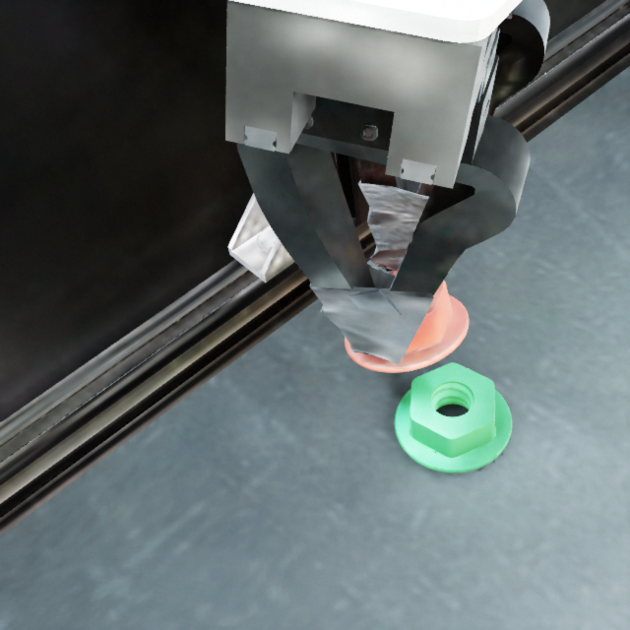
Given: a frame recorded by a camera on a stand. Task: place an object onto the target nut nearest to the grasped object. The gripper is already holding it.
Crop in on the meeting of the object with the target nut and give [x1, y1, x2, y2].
[290, 210, 600, 520]
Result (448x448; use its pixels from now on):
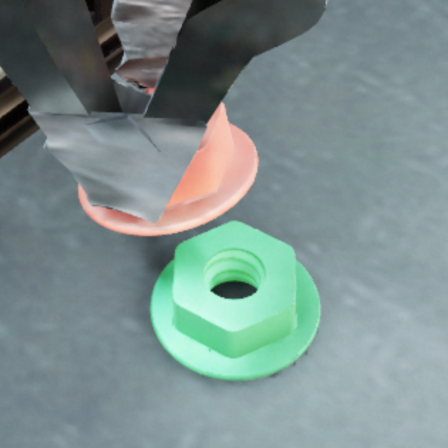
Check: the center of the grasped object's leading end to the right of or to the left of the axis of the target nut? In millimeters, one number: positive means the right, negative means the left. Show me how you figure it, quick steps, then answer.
Lower end at [167, 177], target nut at [233, 272]
Gap along the axis ≈ 23.1 mm
Pushed straight on, it lands at [173, 249]
Its miss has a component of 59.1 px to the left
Scale that way ≈ 5.04 px/mm
Offset = 59.1 / 5.04 = 11.7 mm
Answer: -11.7
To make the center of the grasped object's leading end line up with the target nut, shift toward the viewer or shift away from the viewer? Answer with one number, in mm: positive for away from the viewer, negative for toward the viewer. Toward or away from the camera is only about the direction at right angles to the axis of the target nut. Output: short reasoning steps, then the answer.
Lower end at [167, 177], target nut at [233, 272]
Gap along the axis ≈ 23.1 mm
Pushed straight on, it lands at [173, 249]
Its miss has a component of 25.2 px away from the viewer
Scale that way ≈ 4.08 px/mm
Offset = 25.2 / 4.08 = 6.2 mm
Answer: -6.2
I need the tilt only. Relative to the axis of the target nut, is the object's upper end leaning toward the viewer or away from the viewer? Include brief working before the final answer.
If it were straight, the object would be seen about 39° from end-on
It's seen about 53° from end-on
Its upper end leans 53 - 39 = 14° away from the viewer, so its lower end points toward the viewer
Answer: Away
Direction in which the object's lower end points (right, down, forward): [0.26, 0.78, 0.57]
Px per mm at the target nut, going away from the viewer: 4.2
